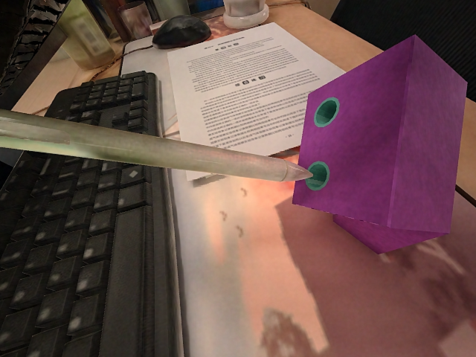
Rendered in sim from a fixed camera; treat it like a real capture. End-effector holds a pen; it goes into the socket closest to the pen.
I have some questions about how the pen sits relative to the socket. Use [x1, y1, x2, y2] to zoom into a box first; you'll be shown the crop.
[230, 110, 340, 220]
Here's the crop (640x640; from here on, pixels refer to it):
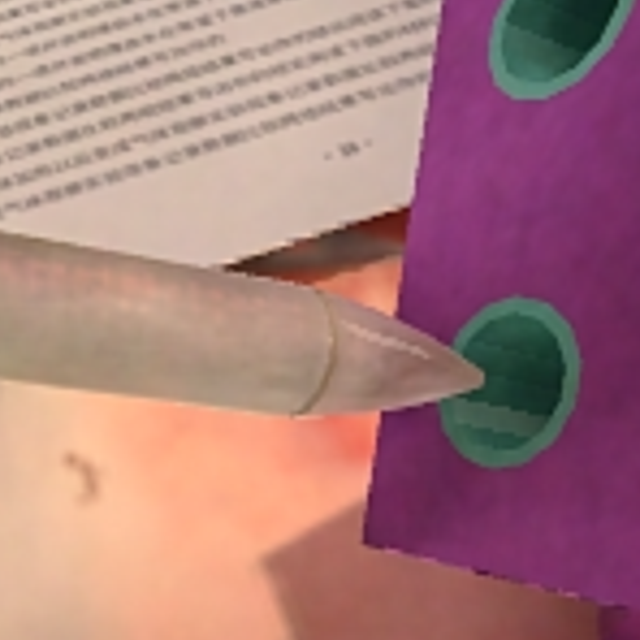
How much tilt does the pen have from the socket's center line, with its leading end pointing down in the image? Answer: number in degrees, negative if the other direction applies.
-3
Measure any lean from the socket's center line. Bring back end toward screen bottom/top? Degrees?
Toward screen top, 3°
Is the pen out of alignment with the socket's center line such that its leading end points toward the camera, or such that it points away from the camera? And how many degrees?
toward, 2 deg
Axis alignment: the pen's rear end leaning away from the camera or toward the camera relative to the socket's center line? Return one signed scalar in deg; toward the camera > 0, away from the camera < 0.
-2
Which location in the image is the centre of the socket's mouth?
(503, 382)
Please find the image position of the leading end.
(478, 379)
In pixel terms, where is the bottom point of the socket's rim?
(484, 450)
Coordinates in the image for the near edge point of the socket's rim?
(562, 395)
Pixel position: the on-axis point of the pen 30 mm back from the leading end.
(147, 329)
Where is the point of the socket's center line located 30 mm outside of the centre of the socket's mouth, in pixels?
(193, 311)
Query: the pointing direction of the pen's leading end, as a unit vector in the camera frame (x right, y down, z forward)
[0.93, 0.11, 0.34]
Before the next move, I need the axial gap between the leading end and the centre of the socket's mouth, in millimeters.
2.6 mm
